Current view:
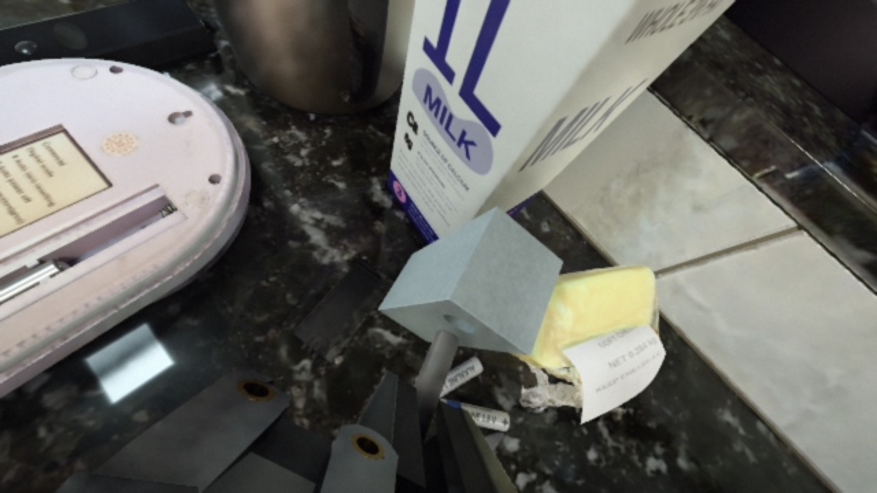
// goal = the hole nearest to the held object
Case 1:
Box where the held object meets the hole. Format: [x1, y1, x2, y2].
[390, 280, 530, 420]
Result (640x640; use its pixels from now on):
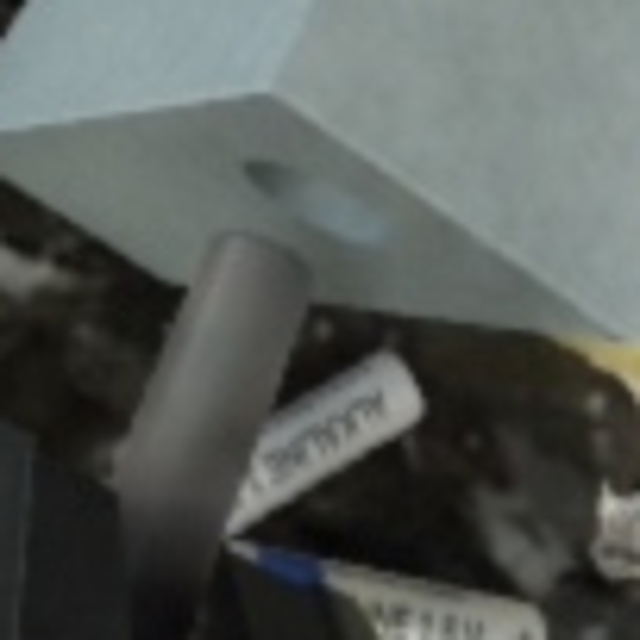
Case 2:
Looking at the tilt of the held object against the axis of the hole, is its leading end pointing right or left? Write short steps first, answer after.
Leading end at [264, 254]
20 mm back along its center line: [180, 471]
If it were straight, that would be at [159, 466]
The difference has a component of 20.9 px right
At about 12.14 px/mm, that's 20.9 / 12.14 = 1.7 mm
Its tail end leans asin(1.7 / 20) = 5° that way, so its leading end points left
=> left
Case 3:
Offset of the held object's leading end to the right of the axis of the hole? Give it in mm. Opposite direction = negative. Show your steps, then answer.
Leading end at [264, 254], hole at [317, 204]
Gap along the axis ≈ 5.1 mm
Pushed straight in, it lands at [289, 204]
Its miss has a component of 24.7 px left
Scale that way ≈ 11.17 px/mm
Offset = 24.7 / 11.17 = 2.2 mm
=> -2.2
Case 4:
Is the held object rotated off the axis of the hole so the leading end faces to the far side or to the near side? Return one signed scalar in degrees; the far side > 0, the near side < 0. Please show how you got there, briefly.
If it were straight, the held object would be seen about 78° from end-on
It's seen about 69° from end-on
Its tail end leans 78 - 69 = 9° to the near side, so its leading end points to the far side
=> 9
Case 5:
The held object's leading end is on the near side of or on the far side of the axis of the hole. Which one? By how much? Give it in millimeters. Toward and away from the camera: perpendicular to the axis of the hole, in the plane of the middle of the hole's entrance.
Hard to tell from this view: somewhere between 1.0 mm to the far side and 11.0 mm to the far side. A closer look or another angle would help.
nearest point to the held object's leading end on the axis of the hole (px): [292, 255]
